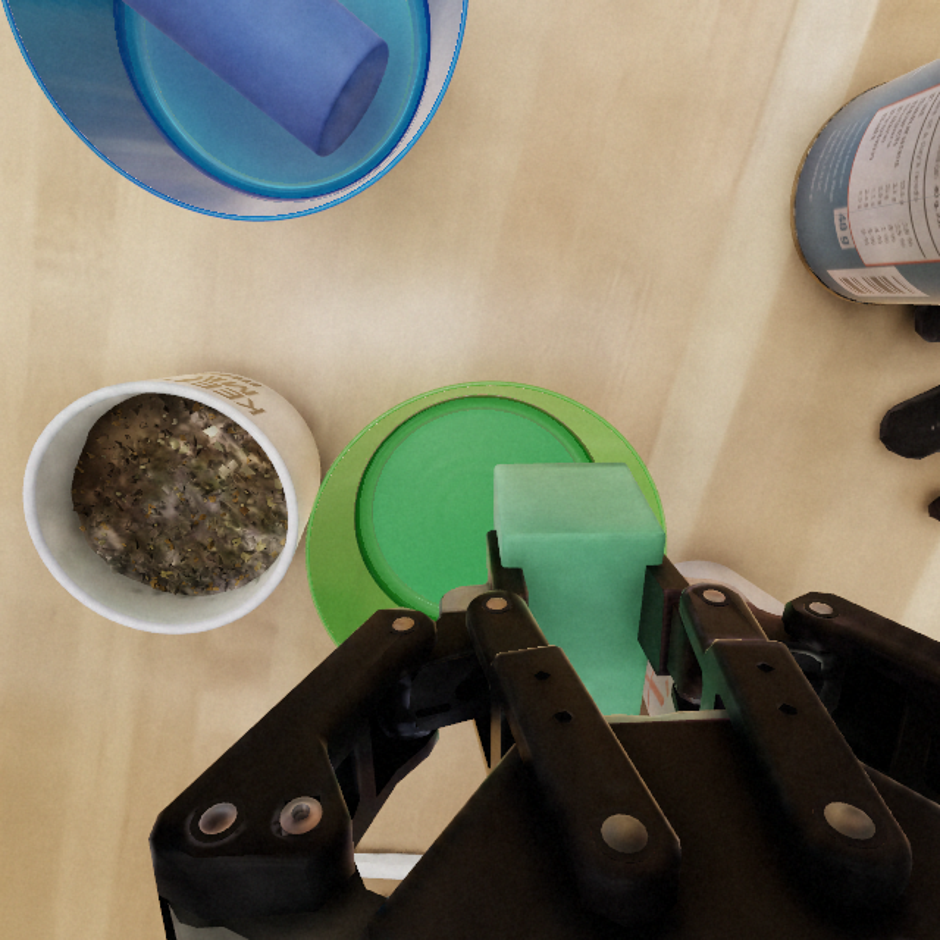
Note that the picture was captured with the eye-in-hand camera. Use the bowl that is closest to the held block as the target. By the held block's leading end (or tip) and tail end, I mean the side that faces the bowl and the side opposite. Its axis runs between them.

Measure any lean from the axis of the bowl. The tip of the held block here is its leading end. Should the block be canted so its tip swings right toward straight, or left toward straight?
Left
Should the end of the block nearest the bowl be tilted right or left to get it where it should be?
left
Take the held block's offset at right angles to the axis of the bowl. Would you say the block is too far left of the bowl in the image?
No
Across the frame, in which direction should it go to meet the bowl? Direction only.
left
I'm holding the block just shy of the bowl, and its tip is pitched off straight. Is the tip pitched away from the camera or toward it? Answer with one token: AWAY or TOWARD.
TOWARD
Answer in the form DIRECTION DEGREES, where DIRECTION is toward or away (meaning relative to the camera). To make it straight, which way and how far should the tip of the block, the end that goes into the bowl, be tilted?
away 9
